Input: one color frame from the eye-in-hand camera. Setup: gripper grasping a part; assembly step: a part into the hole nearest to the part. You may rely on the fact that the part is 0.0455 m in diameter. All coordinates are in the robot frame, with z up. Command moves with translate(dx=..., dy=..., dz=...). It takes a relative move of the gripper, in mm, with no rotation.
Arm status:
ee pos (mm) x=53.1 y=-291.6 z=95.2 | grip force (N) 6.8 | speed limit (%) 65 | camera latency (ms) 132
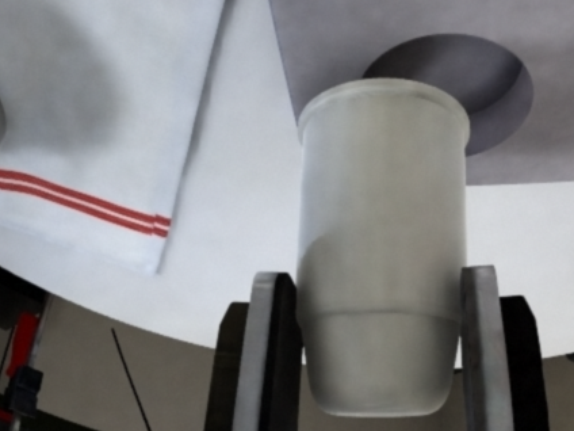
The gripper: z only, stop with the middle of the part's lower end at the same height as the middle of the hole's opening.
translate(dx=0.0, dy=0.0, dz=-9.0)
